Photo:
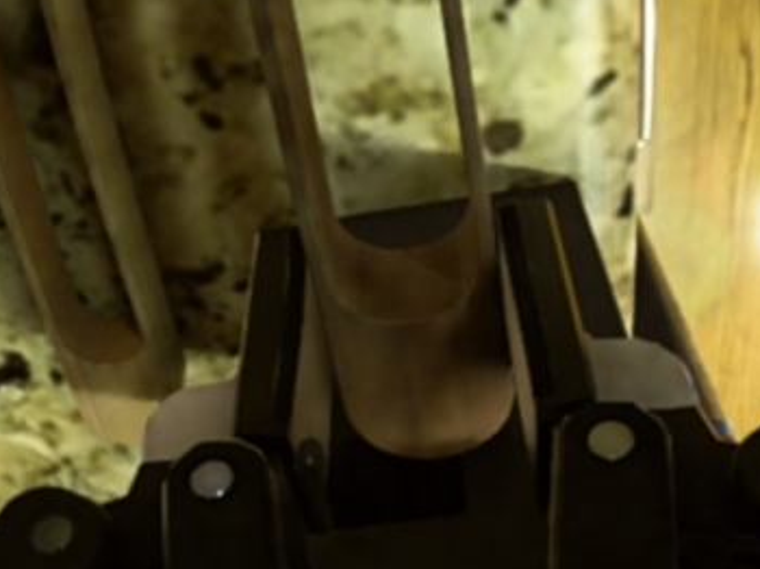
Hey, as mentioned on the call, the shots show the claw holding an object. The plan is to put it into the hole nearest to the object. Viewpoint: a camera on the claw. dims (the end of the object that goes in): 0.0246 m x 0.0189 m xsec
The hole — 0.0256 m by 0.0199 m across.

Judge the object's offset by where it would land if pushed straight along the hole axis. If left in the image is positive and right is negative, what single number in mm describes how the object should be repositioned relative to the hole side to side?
+11 mm
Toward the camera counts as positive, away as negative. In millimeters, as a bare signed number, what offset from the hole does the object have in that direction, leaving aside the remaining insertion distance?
-3
